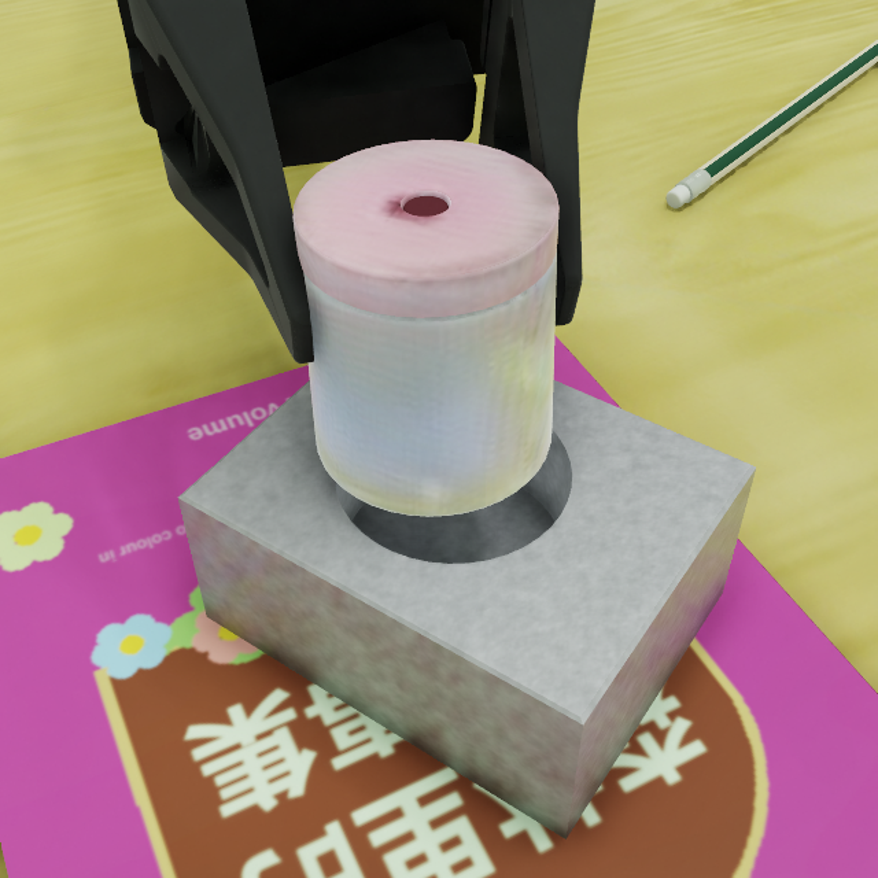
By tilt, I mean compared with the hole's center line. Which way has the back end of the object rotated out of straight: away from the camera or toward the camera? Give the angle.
Away from the camera, 2.8°
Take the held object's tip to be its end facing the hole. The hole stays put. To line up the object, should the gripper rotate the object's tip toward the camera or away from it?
Rotate the tip 2.8° away from the camera.
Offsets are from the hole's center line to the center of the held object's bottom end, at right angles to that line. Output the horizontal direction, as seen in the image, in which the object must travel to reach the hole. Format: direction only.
right
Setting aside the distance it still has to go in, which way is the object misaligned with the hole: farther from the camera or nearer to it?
Farther
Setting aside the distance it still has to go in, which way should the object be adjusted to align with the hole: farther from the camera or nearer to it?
Nearer
